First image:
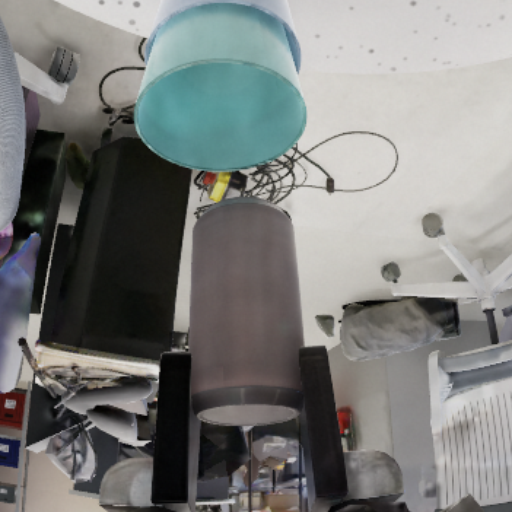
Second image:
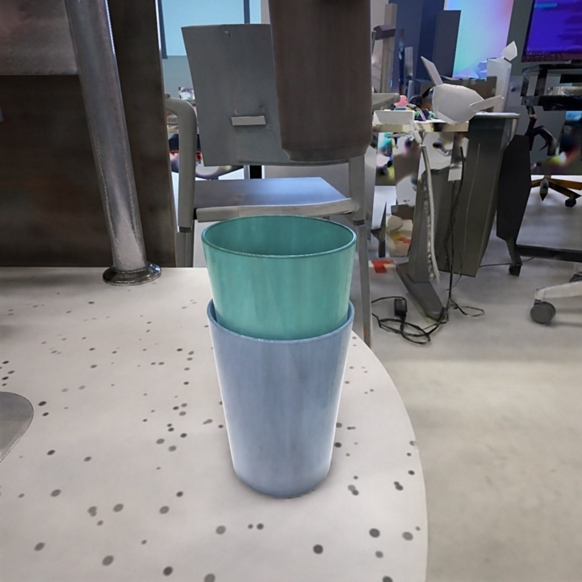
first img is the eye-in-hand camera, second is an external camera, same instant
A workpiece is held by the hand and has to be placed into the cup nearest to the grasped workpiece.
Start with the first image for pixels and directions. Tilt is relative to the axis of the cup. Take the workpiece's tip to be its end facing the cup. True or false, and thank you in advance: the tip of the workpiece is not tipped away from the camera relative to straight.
False

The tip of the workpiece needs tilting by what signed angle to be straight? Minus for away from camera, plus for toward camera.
+5°

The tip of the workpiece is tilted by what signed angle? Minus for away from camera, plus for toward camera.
-5°

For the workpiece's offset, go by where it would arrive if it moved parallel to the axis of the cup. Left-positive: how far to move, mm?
6.0 mm

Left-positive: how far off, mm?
-6.0 mm

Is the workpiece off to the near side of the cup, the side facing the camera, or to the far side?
far
